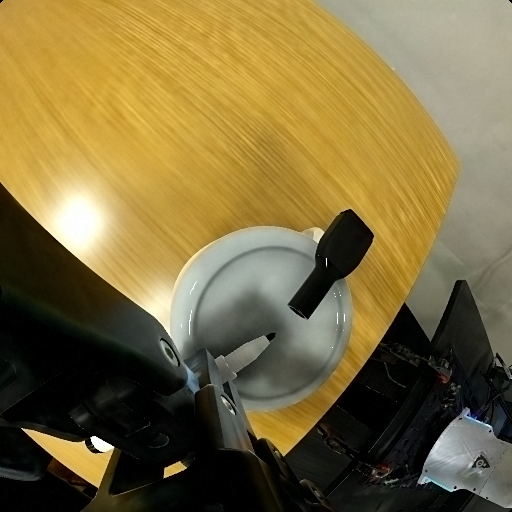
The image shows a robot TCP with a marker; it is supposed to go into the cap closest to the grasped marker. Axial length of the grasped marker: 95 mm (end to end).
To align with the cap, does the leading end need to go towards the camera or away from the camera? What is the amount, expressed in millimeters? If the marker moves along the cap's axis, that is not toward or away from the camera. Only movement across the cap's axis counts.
Hard to tell from this view: somewhere between 3.0 mm towards and 8.0 mm away. I'd look again from closer, or from another side.

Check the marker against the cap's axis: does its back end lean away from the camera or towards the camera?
Towards

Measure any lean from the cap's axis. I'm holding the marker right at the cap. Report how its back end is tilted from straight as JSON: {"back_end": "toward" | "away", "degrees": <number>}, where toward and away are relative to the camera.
{"back_end": "toward", "degrees": 5}

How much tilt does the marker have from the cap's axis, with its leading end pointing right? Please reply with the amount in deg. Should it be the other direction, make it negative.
15

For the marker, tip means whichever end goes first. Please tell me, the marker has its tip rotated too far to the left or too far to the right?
Too far to the right.
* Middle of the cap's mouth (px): [297, 312]
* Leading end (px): [275, 332]
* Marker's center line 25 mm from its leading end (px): [220, 371]
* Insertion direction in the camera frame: [0.62, -0.75, 0.22]
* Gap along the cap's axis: 10.9 mm
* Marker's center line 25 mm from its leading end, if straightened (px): [233, 383]
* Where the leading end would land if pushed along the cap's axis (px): [293, 309]
